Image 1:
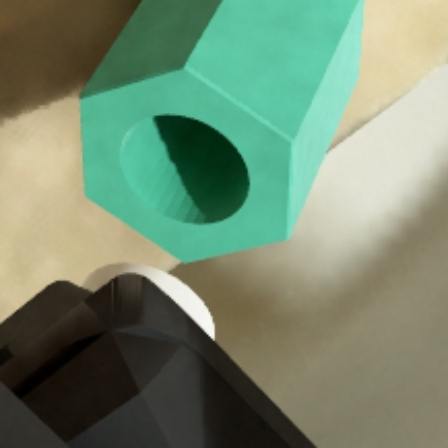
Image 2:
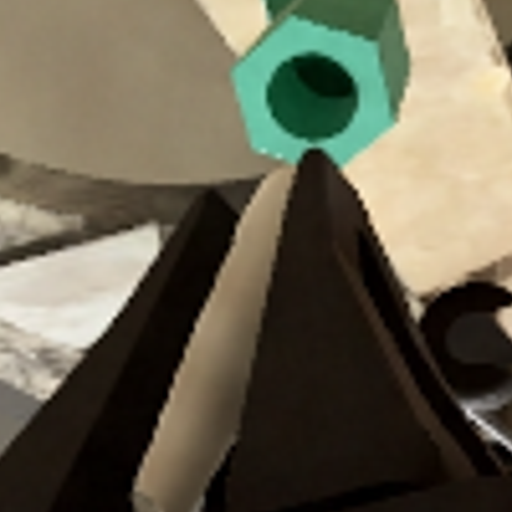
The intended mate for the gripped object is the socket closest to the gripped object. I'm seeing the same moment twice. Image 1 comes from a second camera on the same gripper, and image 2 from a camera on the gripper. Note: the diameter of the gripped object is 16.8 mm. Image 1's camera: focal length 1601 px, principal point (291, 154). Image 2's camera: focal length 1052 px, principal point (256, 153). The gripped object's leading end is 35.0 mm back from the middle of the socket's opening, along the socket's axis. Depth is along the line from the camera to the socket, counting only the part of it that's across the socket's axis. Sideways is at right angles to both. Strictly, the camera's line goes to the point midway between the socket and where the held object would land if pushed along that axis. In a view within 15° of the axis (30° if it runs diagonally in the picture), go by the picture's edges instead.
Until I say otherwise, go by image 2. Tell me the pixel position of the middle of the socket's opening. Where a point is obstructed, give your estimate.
(311, 97)

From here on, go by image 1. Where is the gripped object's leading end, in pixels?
(146, 317)

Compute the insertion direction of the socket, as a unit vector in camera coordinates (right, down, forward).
[0.27, -0.59, 0.76]

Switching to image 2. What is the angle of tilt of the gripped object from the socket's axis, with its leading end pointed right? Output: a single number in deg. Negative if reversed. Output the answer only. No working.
+1

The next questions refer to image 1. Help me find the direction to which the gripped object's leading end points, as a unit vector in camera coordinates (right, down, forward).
[0.28, -0.60, 0.75]

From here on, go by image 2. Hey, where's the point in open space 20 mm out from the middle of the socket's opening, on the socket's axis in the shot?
(293, 131)

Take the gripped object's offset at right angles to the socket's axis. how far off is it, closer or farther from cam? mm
farther, 6.2 mm

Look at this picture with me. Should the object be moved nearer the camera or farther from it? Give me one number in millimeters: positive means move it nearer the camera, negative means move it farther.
+6.2 mm

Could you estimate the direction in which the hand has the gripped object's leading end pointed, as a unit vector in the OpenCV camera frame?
[0.23, -0.34, 0.91]

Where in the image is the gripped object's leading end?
(303, 210)

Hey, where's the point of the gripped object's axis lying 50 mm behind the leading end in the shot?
(228, 362)

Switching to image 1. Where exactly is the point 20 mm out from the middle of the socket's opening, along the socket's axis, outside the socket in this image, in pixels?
(133, 264)

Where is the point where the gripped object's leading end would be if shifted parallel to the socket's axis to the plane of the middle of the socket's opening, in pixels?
(235, 142)

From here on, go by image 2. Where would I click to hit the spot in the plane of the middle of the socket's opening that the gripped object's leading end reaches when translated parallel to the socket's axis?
(333, 140)

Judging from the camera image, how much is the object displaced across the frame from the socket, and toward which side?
7.6 mm toward the right

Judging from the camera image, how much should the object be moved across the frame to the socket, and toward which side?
7.6 mm toward the left

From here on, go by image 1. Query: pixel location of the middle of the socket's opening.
(184, 170)

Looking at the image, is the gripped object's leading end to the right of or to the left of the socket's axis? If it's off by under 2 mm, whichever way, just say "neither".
right
